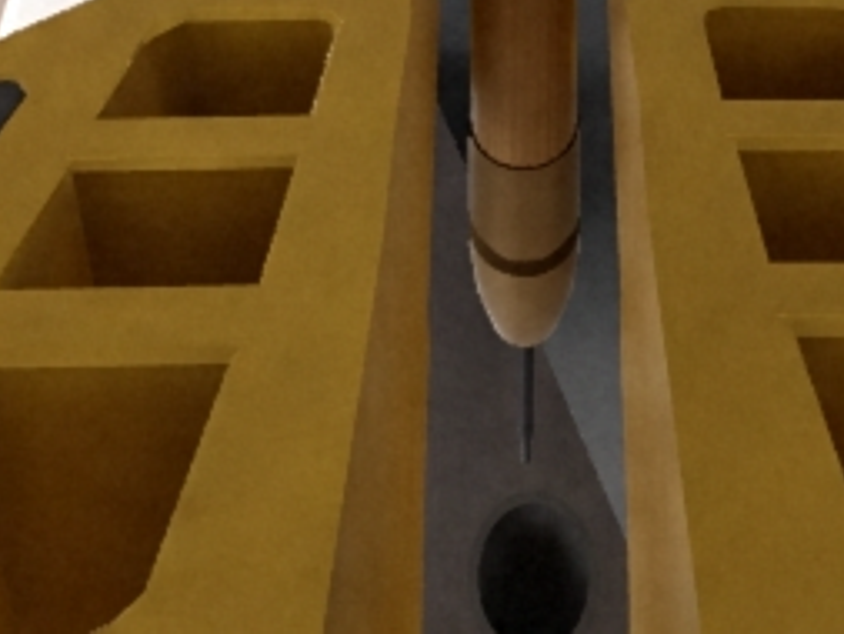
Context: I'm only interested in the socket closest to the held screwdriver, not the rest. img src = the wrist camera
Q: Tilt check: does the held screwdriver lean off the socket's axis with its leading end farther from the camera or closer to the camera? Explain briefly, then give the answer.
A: If it were straight, the held screwdriver would be seen about 27° from end-on
It's seen about 35° from end-on
Its rear end leans 35 - 27 = 8° farther from the camera, so its leading end points closer to the camera
So: closer
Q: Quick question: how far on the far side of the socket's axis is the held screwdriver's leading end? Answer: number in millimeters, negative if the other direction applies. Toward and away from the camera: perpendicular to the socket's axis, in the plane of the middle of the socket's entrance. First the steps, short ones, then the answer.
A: Leading end at [526, 460], socket at [533, 574]
Gap along the axis ≈ 14.6 mm
Pushed straight in, it lands at [527, 565]
Its miss has a component of 9.3 px farther from the camera
Scale that way ≈ 15.43 px/mm
Offset = 9.3 / 15.43 = 0.6 mm
So: 0.6
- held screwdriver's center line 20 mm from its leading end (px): [524, 260]
